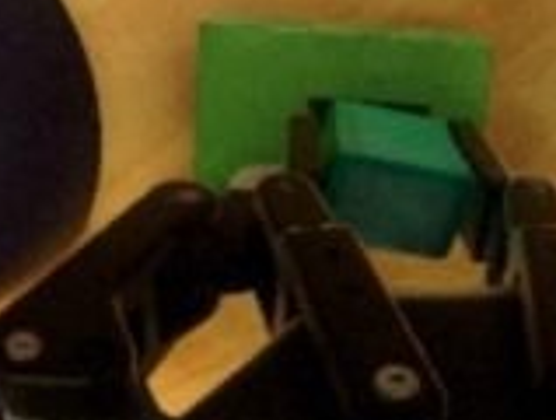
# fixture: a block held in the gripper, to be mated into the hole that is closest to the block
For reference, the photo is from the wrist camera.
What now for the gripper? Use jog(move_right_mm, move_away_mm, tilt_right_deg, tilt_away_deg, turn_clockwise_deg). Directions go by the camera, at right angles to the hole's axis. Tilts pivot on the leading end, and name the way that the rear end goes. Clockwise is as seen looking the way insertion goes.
jog(-3.4, 1.0, -6, -9, -10)
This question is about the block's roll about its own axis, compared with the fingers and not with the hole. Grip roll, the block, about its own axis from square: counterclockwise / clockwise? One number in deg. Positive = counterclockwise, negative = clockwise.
-11
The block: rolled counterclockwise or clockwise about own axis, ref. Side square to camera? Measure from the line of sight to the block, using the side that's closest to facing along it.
clockwise
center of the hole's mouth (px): (365, 146)
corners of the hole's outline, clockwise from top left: (307, 95), (431, 105), (421, 195), (301, 184)
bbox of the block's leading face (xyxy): [308, 94, 447, 199]
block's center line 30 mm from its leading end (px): (392, 204)
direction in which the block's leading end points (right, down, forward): [0.02, -0.28, 0.96]
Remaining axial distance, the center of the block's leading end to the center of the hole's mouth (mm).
Unclear at this size: about 2 to 21 mm. A closer look would settle it.
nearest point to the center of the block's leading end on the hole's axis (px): (365, 153)
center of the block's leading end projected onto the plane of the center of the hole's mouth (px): (377, 143)
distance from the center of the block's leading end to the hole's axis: 3.5 mm
